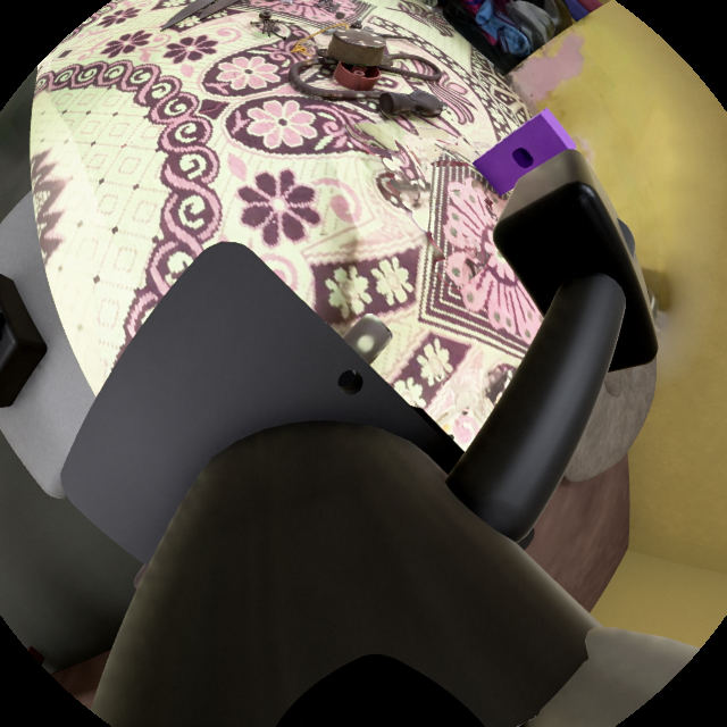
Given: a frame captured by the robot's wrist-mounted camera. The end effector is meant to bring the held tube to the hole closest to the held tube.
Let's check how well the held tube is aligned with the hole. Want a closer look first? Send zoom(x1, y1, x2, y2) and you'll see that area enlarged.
zoom(280, 10, 630, 360)
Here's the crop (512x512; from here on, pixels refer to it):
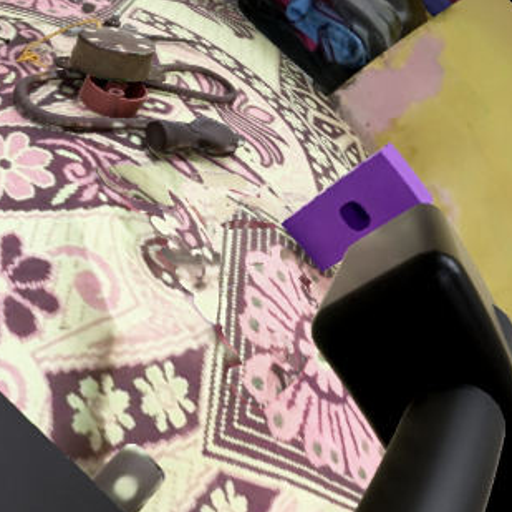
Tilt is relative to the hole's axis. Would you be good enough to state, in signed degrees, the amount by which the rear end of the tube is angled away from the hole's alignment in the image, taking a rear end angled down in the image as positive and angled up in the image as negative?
+7°
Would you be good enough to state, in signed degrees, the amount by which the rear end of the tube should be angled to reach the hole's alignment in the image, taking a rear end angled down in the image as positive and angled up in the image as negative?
-7°
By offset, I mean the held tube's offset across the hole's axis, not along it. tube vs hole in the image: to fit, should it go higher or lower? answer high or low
high
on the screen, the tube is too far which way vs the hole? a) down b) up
a
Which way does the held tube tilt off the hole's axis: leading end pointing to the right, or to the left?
Right
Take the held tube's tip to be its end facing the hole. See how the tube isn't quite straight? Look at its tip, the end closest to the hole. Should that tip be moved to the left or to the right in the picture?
Left
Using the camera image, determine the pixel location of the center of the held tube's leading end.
(147, 460)
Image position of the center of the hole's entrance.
(355, 216)
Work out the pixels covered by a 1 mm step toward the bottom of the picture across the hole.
1.3
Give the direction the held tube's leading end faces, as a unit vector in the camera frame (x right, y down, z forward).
[0.66, -0.73, 0.16]
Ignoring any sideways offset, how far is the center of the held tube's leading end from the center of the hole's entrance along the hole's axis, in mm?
Unclear from this far: about 200 to 233 mm. A closer look would help.
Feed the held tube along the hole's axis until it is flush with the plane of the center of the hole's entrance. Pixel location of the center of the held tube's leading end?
(338, 225)
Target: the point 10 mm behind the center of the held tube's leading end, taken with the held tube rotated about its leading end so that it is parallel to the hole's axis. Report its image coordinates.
(130, 481)
